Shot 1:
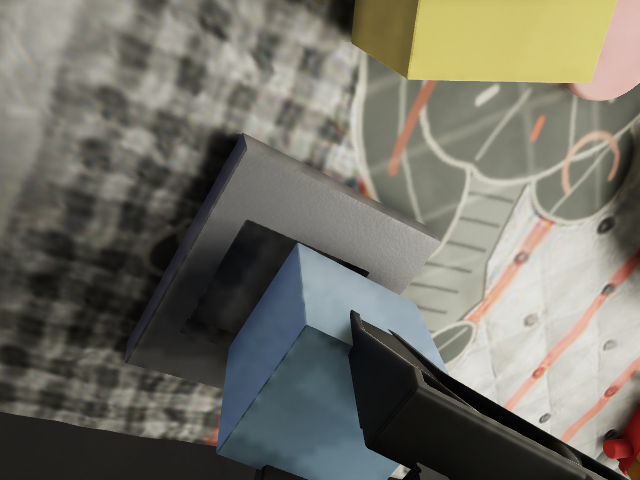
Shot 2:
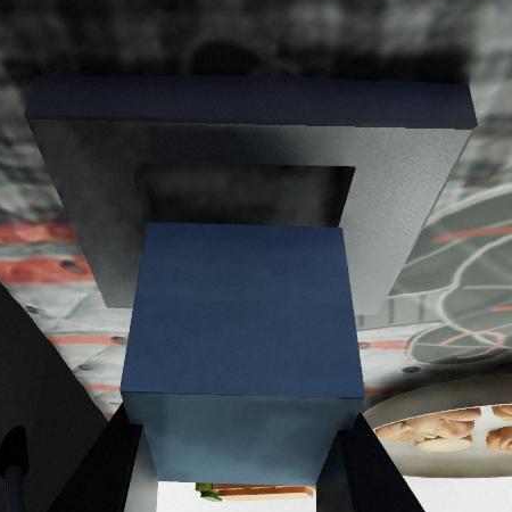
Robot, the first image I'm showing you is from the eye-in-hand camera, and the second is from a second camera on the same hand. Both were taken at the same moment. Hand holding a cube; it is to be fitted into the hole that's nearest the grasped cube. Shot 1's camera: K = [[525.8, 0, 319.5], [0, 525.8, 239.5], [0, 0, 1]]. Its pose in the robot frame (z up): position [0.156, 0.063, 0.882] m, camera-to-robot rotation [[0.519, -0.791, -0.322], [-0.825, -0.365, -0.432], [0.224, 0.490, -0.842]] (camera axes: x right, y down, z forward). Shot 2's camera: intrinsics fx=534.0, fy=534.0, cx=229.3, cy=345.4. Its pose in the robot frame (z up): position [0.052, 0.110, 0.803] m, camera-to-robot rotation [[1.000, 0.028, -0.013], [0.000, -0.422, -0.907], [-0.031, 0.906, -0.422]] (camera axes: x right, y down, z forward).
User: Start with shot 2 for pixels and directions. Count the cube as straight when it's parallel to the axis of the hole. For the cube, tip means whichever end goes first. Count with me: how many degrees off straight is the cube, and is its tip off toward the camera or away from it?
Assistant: 10 degrees, away from the camera.
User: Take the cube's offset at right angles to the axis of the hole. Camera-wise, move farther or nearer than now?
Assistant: Nearer
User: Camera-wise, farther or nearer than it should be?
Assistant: Farther
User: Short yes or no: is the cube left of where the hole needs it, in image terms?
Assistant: No
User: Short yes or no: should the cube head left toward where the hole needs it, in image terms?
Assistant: Yes
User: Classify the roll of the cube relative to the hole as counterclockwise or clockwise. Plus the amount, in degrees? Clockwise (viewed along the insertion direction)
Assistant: 0 deg
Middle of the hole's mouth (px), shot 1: (276, 301)
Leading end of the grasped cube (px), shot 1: (322, 325)
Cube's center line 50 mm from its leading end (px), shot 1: (334, 406)
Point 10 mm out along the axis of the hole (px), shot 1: (279, 316)
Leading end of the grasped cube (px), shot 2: (241, 289)
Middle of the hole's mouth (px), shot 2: (240, 234)
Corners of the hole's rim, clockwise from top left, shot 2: (130, 161), (356, 166), (320, 286), (157, 282)
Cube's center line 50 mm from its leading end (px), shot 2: (239, 418)
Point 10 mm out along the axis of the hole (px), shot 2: (240, 260)
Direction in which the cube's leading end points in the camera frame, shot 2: [0.03, -0.82, 0.57]
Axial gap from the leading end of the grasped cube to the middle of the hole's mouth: 7.5 mm
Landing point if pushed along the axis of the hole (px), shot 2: (242, 271)
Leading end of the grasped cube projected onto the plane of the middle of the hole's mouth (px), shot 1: (318, 315)
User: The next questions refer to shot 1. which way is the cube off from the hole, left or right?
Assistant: right
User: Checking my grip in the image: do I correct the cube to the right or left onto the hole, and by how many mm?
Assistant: Left, 15.9 mm
